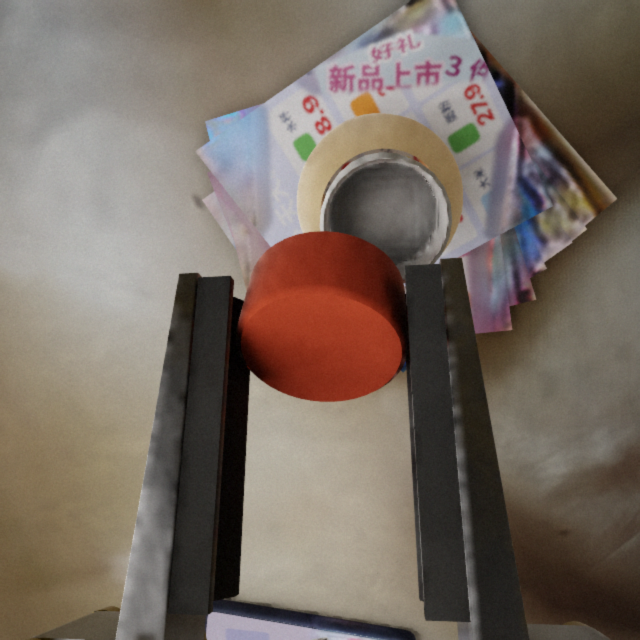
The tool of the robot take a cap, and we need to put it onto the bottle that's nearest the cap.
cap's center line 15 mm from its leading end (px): [322, 338]
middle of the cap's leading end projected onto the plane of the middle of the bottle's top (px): [329, 280]
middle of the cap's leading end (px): [326, 295]

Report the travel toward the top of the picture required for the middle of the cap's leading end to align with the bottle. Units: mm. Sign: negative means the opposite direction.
16.3

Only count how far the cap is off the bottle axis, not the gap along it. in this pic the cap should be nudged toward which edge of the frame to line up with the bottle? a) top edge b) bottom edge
a
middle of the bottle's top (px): [385, 223]

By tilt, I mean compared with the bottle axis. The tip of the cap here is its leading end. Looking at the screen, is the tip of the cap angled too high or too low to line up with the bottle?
Too high

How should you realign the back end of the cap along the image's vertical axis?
Tilt it up

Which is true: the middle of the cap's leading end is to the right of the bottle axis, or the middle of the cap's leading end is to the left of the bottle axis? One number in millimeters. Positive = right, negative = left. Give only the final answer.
-15.2
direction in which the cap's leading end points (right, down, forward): [0.08, -0.70, 0.71]
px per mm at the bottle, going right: 3.7
